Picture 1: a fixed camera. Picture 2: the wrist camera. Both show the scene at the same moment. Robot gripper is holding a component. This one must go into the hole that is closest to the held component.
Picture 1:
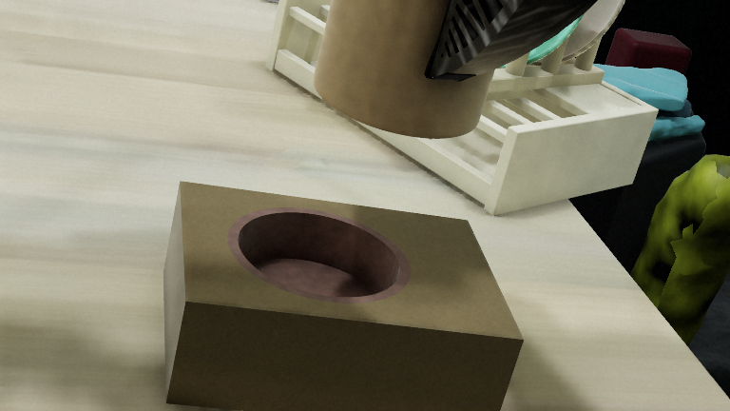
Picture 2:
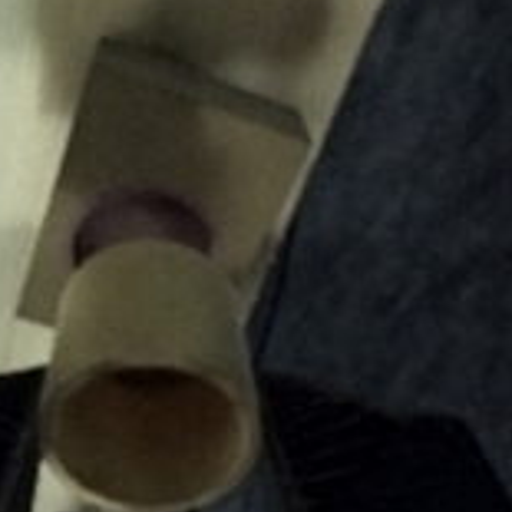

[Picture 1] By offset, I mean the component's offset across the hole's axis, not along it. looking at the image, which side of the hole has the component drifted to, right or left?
right
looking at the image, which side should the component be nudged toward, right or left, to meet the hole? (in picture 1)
left
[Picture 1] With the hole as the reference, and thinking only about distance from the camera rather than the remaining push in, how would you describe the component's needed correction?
Closer to the camera
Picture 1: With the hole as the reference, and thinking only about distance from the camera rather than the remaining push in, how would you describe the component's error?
Further from the camera than the target
